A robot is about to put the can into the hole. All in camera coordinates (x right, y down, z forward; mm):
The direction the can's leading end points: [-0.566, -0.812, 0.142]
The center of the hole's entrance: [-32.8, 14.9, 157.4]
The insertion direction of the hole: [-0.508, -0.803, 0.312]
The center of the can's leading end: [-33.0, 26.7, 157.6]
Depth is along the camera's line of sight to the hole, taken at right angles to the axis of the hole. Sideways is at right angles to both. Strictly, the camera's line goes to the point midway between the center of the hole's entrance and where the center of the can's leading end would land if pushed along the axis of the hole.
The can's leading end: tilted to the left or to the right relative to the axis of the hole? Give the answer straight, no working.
Left

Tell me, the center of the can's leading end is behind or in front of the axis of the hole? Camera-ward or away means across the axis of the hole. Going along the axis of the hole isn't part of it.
Behind

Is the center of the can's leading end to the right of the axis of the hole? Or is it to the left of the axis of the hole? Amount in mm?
Left, 5.4 mm

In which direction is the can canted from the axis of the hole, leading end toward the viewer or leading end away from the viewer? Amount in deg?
Toward, 9°
